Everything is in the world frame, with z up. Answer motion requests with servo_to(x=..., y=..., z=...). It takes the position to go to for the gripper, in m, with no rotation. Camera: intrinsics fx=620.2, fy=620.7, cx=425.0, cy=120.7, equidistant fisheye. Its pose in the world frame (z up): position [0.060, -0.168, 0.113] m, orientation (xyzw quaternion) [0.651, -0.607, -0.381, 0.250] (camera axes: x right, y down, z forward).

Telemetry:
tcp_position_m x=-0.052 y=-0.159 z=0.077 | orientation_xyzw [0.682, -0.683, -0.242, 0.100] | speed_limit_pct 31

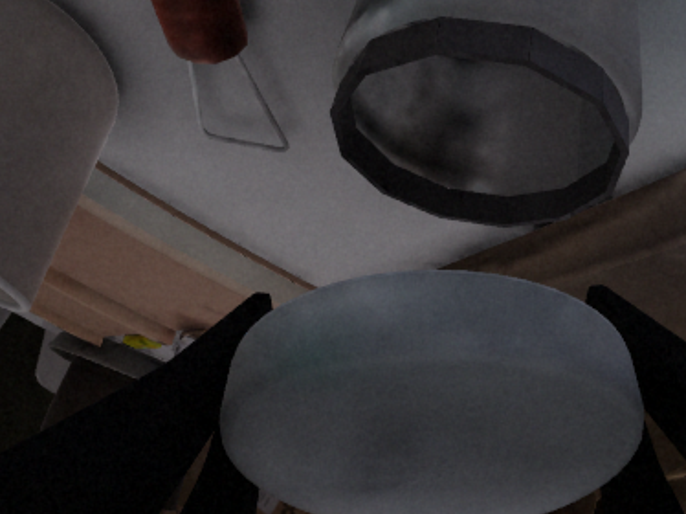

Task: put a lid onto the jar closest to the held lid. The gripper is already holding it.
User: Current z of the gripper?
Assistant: 0.077
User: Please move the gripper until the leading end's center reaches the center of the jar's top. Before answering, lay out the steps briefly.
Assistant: Now at x=-0.052 y=-0.159 z=0.077
Move by x=0.002 y=0.000 z=-0.045
x: -0.052 + 0.002 = -0.050
y: -0.159 + 0.000 = -0.159
z: 0.077 - 0.045 = 0.032
Answer: servo_to(x=-0.050, y=-0.159, z=0.032)
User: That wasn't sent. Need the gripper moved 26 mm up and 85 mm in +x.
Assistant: servo_to(x=0.033, y=-0.159, z=0.103)
